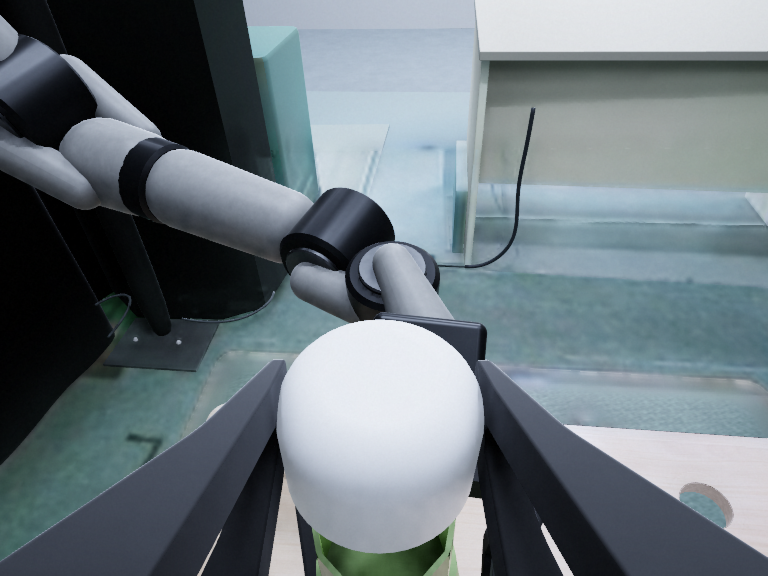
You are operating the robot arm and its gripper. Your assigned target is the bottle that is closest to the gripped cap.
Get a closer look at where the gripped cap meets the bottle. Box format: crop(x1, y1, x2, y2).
crop(210, 226, 560, 576)
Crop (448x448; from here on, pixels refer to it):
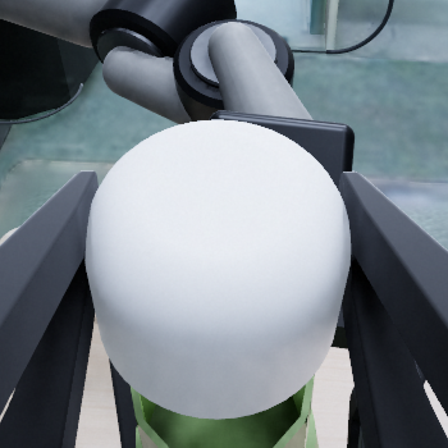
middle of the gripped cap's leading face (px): [217, 297]
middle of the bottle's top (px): [221, 373]
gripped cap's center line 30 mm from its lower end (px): [220, 190]
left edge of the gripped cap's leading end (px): [97, 302]
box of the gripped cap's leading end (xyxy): [97, 202, 336, 420]
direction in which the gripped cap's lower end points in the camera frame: [-0.02, 0.75, 0.66]
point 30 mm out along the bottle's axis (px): [215, 290]
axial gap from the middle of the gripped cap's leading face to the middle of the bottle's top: 24.2 mm
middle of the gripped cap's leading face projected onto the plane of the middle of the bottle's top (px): [221, 362]
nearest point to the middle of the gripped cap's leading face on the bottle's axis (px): [217, 308]
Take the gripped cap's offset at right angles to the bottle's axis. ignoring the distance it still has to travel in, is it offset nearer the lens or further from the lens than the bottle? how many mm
further from the lens, 2.3 mm
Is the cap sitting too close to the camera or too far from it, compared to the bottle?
Too far
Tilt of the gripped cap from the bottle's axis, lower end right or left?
left
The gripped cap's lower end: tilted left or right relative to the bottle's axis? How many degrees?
left, 3.0°
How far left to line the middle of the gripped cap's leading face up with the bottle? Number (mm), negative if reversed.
0.2
